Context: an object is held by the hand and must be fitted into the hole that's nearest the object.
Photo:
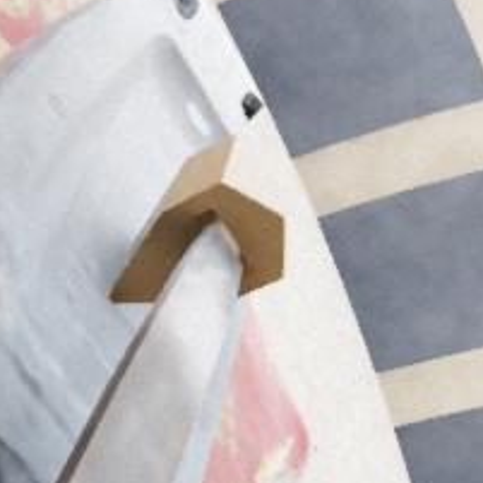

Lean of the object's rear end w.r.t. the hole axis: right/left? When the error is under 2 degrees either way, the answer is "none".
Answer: Left
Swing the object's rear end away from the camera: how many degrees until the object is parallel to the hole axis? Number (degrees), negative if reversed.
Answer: -4
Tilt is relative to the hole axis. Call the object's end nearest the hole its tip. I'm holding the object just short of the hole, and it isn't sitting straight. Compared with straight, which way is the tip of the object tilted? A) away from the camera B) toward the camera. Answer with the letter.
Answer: B
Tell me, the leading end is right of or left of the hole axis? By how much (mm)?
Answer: Right, 0.5 mm
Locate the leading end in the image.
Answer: (225, 246)
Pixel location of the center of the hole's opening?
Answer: (223, 245)
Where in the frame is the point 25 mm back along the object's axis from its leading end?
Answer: (204, 292)
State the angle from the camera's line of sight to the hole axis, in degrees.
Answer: 25 degrees
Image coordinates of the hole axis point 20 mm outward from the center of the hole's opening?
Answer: (215, 277)
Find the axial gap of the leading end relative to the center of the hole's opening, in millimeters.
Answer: 0.9 mm
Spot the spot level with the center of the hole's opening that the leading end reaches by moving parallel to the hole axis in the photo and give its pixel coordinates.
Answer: (225, 245)
